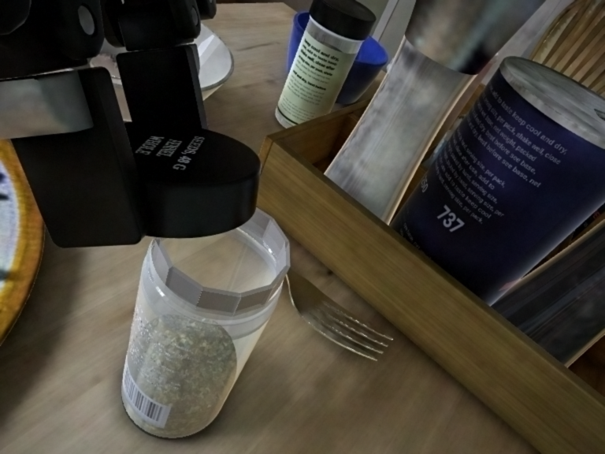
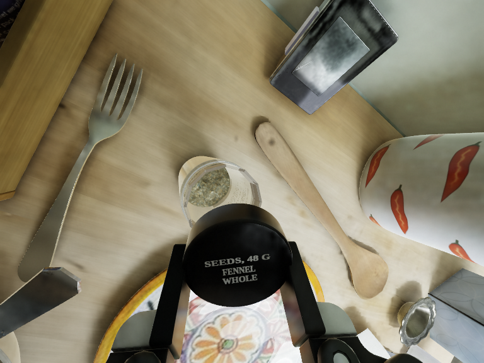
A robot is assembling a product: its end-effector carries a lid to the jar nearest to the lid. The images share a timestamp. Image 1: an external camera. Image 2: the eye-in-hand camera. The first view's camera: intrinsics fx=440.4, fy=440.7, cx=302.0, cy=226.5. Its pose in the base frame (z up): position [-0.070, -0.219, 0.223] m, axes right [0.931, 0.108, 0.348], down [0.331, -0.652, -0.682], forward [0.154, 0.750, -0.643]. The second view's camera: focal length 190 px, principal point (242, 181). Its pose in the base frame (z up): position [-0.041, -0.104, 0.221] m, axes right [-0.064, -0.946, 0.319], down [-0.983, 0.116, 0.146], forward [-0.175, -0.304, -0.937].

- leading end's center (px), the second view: (236, 246)
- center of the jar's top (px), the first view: (227, 240)
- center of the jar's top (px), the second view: (225, 204)
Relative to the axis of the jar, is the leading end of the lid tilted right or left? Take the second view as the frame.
right
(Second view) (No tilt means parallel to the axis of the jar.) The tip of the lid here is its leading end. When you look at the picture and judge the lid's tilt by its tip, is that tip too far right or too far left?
The tip is too far right.
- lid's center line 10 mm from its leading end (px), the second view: (238, 262)
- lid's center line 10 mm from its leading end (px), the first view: (173, 161)
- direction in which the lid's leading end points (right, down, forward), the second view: [-0.09, -0.34, 0.93]
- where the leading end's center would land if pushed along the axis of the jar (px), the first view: (165, 222)
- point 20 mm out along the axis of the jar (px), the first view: (244, 191)
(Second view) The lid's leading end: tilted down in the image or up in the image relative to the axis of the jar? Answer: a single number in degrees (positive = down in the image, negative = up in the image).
-11
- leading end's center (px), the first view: (171, 194)
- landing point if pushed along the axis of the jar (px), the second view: (230, 237)
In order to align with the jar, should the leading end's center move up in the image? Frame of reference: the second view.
yes
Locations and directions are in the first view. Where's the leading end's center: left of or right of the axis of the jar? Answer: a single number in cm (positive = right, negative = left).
-1.87
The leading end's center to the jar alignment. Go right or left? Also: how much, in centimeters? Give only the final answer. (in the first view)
right, 1.87 cm
